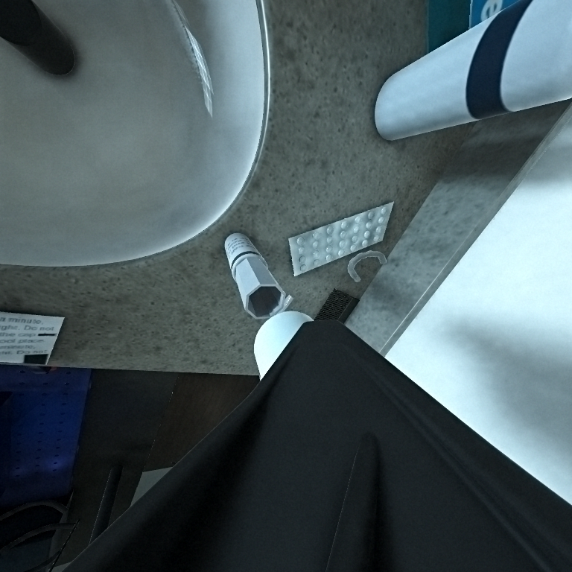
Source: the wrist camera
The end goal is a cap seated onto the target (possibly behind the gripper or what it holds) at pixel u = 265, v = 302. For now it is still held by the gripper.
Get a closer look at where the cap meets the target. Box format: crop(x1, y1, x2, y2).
crop(210, 270, 330, 390)
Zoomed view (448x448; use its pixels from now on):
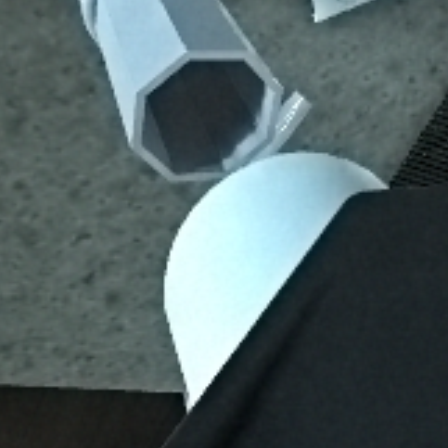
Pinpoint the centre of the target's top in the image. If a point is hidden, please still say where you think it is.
[208, 118]
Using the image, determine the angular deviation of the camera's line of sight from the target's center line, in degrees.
35
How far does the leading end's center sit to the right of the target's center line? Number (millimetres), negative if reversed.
1
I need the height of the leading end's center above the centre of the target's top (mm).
30
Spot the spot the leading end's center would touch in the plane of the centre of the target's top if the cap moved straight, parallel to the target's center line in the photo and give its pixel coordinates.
[218, 129]
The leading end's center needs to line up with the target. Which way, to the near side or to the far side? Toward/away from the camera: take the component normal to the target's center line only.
Near side
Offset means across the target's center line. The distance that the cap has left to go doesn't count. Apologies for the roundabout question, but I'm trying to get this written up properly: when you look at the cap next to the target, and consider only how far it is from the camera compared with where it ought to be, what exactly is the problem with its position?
It's too far from the camera
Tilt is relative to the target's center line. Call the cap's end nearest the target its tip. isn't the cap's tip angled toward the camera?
no
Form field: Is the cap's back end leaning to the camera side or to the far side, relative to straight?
The back end leans 12° to the camera side.
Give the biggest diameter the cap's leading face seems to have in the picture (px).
247
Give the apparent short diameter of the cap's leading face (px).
203
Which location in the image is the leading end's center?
[285, 262]
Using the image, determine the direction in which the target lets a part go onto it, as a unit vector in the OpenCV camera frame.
[-0.34, -0.45, 0.83]
